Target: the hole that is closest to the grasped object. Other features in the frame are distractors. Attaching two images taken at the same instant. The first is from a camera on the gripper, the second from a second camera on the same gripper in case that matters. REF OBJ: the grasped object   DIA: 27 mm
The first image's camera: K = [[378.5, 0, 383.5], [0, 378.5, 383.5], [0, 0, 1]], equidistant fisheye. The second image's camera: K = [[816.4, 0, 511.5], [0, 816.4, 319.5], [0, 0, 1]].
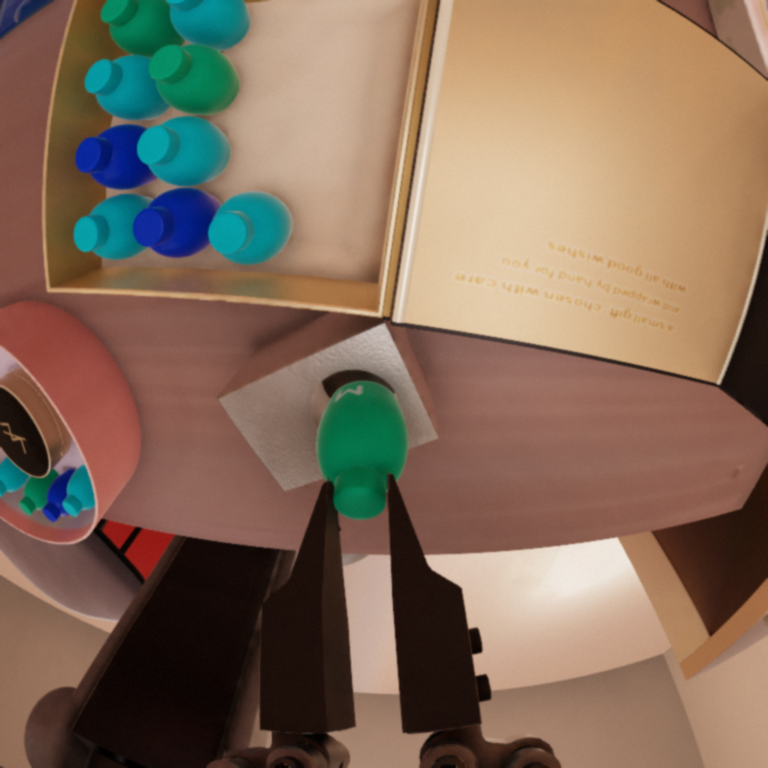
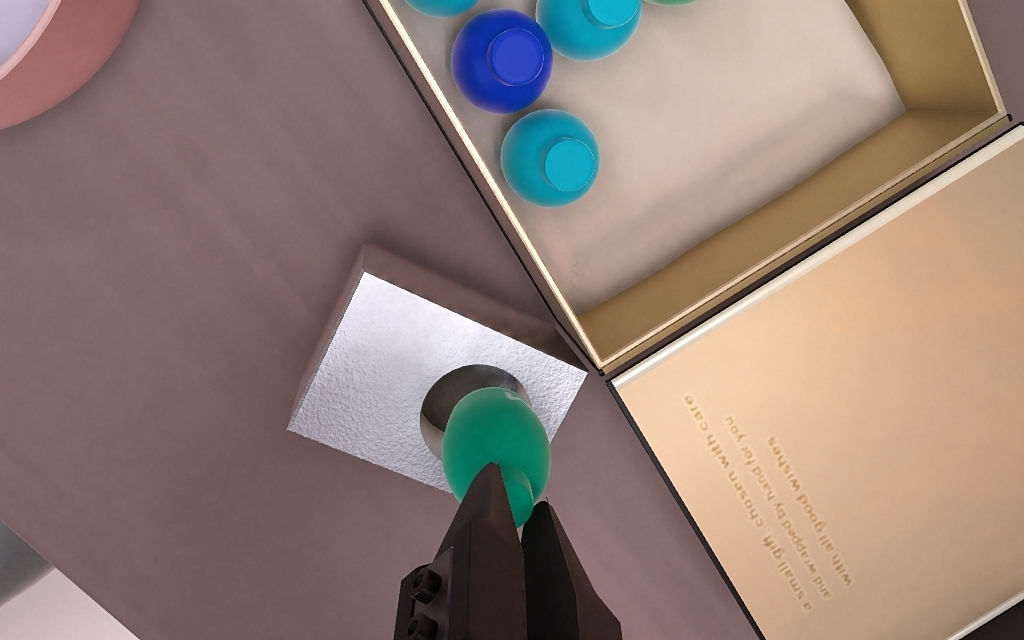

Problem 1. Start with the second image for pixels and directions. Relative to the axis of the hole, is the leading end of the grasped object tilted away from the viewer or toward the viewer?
toward
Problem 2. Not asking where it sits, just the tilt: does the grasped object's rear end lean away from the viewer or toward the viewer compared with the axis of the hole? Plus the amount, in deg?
away, 3 degrees
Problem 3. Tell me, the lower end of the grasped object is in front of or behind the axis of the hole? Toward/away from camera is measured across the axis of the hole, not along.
behind
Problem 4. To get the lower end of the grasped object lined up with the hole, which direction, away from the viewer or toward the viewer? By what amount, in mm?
toward, 2.2 mm
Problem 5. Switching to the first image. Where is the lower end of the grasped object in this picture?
(364, 408)
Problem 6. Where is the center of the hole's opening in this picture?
(354, 410)
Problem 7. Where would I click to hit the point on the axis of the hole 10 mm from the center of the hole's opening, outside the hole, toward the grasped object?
(352, 426)
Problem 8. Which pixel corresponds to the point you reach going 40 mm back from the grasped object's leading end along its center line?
(359, 502)
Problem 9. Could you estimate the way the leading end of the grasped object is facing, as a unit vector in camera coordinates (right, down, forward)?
[-0.01, -0.53, 0.85]
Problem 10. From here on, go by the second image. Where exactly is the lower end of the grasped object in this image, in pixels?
(491, 425)
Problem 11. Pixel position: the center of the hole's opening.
(476, 418)
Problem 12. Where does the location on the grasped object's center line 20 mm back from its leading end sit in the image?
(497, 461)
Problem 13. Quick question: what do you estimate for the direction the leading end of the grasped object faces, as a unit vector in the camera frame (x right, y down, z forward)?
[-0.09, -0.32, 0.94]
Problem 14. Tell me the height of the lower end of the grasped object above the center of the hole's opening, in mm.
2.3 mm
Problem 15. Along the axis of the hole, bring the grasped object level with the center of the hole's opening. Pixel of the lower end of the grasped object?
(490, 421)
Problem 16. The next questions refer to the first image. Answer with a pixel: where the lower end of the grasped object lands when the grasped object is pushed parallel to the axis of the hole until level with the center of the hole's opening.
(364, 405)
